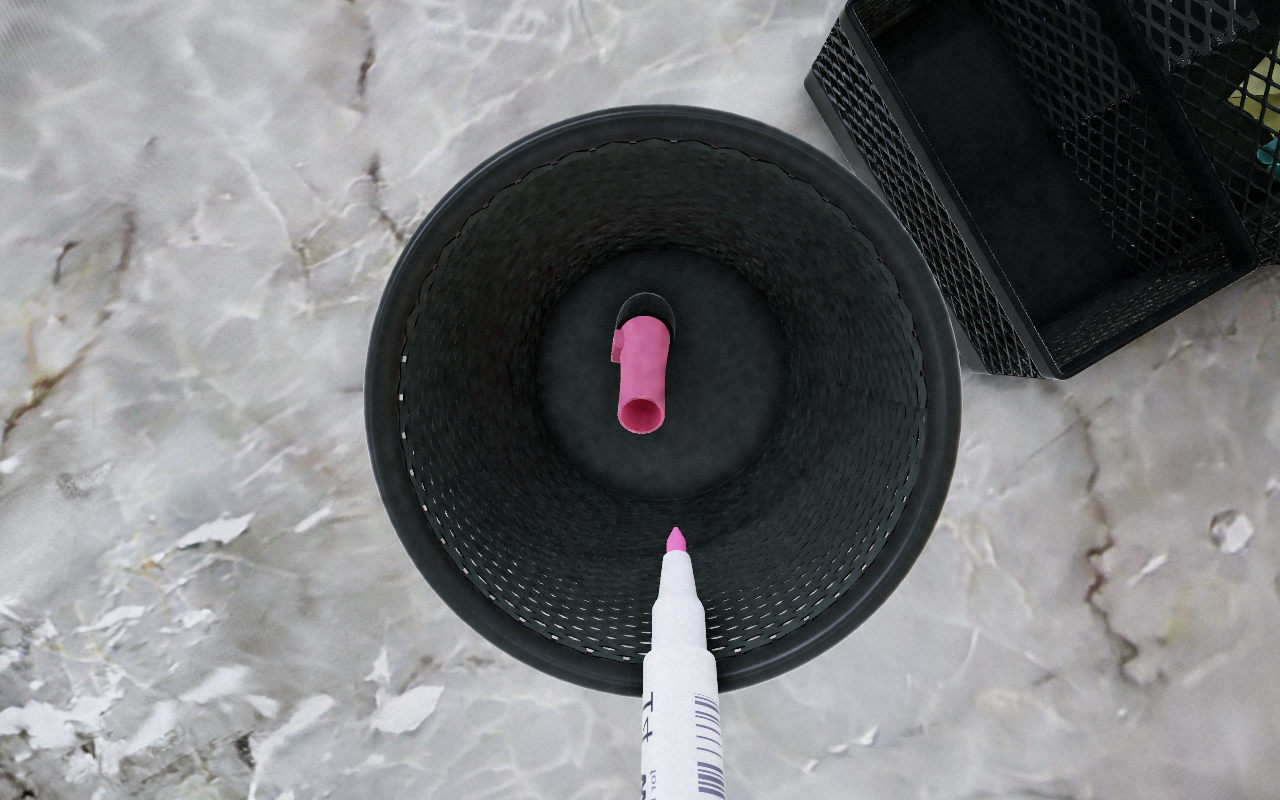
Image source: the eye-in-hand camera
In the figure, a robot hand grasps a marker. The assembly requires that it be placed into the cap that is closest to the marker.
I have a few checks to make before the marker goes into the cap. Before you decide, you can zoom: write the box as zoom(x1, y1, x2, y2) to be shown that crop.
zoom(460, 330, 810, 680)
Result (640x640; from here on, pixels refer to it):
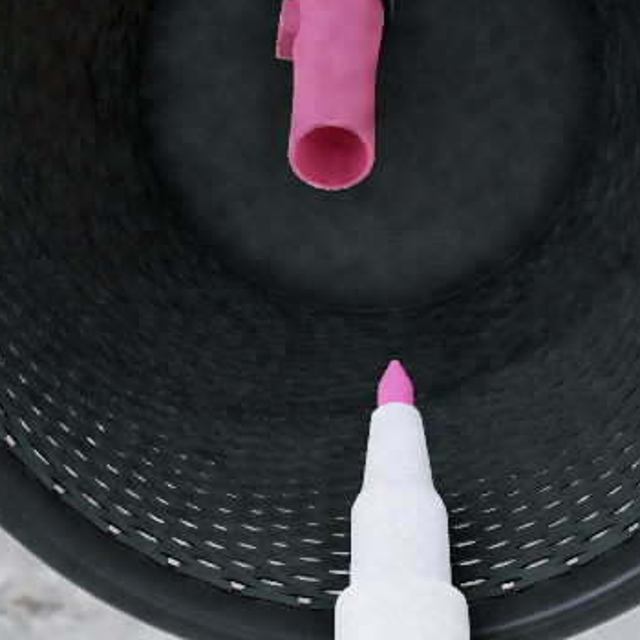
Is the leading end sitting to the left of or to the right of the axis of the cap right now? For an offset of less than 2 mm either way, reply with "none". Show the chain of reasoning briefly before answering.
Leading end at [394, 362], cap at [331, 156]
Gap along the axis ≈ 34.2 mm
Pushed straight in, it lands at [388, 156]
Its miss has a component of 56.8 px to the right
Scale that way ≈ 8.03 px/mm
Offset = 56.8 / 8.03 = 7.1 mm
Answer: Right
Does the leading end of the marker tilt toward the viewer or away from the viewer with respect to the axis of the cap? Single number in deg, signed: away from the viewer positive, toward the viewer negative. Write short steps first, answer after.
If it were straight, the marker would be seen about 47° from end-on
It's seen about 54° from end-on
Its rear end leans 54 - 47 = 7° away from the viewer, so its leading end points toward the viewer
Answer: -7
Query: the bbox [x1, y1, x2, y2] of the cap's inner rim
[294, 126, 368, 185]
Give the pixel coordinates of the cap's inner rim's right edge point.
[368, 156]
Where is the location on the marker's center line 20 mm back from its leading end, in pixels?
[400, 556]
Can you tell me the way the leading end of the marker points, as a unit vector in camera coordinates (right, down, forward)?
[0.02, -0.66, 0.75]
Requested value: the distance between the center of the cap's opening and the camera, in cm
13.6 cm
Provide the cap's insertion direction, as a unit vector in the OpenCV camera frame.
[0.03, -0.57, 0.82]
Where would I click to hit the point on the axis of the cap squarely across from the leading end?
[323, 362]
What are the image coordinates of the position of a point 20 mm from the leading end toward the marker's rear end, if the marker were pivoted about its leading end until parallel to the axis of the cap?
[400, 541]
